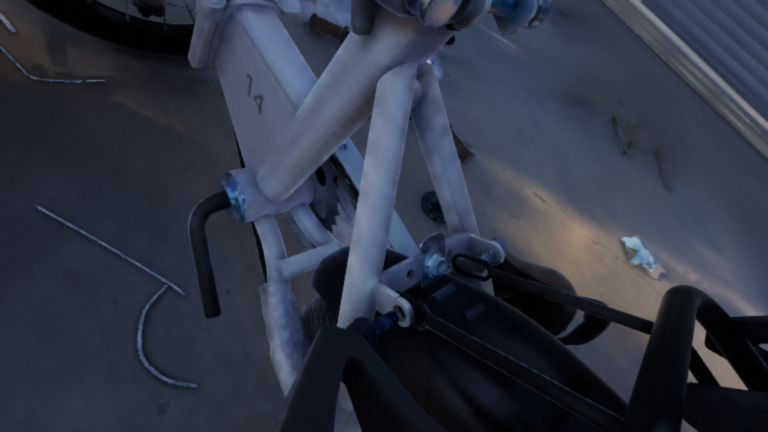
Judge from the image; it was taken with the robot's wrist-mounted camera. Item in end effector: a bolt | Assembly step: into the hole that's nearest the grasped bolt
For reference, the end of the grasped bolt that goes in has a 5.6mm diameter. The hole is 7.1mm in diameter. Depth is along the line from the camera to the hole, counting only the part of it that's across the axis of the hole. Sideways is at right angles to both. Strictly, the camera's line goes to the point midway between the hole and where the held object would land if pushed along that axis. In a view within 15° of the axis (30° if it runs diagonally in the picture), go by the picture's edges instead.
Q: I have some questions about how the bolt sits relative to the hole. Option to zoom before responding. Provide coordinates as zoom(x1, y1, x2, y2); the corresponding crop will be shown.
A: zoom(330, 260, 430, 360)
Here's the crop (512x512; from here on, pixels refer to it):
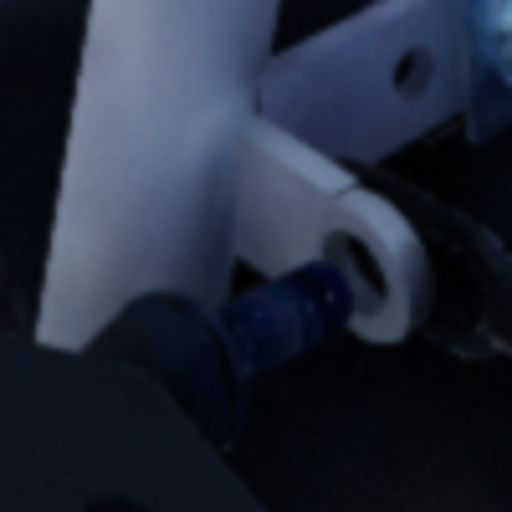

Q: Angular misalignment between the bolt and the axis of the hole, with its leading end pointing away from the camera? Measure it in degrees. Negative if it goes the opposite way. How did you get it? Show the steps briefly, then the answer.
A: If it were straight, the bolt would be seen about 58° from end-on
It's seen about 41° from end-on
Its tail end leans 58 - 41 = 17° closer to the camera, so its leading end points farther from the camera
So: 17

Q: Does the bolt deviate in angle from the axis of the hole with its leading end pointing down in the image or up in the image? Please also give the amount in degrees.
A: 3 degrees down

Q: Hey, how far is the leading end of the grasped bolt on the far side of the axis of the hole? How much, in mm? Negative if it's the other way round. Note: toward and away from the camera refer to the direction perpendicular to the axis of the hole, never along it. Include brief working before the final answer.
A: Leading end at (323, 295), hole at (354, 273)
Gap along the axis ≈ 3.4 mm
Pushed straight in, it lands at (354, 275)
Its miss has a component of 1.4 px farther from the camera
Scale that way ≈ 7.04 px/mm
Offset = 1.4 / 7.04 = 0.2 mm
So: 0.2
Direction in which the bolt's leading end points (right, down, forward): [0.60, -0.07, 0.80]
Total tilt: 17 degrees
